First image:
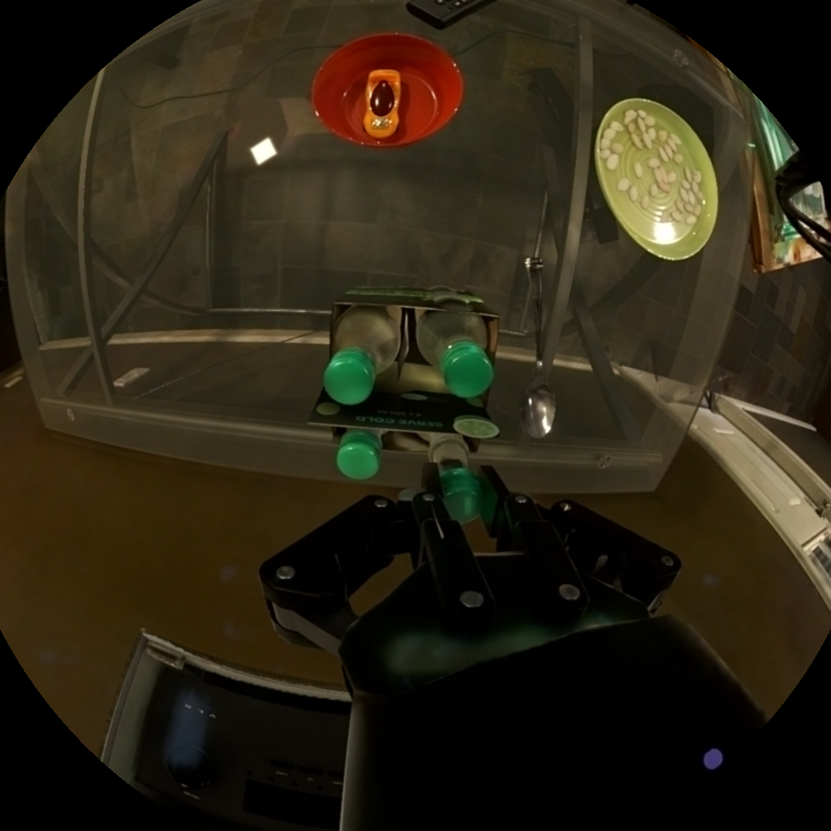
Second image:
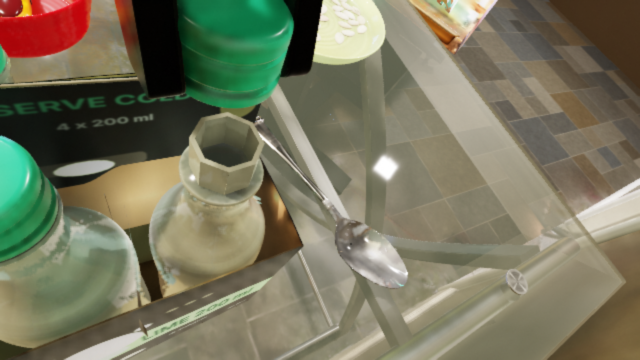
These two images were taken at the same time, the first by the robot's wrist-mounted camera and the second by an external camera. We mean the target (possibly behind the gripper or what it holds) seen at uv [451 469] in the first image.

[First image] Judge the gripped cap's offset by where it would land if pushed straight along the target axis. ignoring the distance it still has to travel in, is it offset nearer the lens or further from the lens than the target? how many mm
nearer the lens, 6.1 mm
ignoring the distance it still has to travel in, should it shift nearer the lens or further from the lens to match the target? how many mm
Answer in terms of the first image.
further from the lens, 6.1 mm
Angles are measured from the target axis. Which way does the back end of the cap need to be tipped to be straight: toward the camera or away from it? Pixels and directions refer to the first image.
The back end needs to be tipped away from the camera.
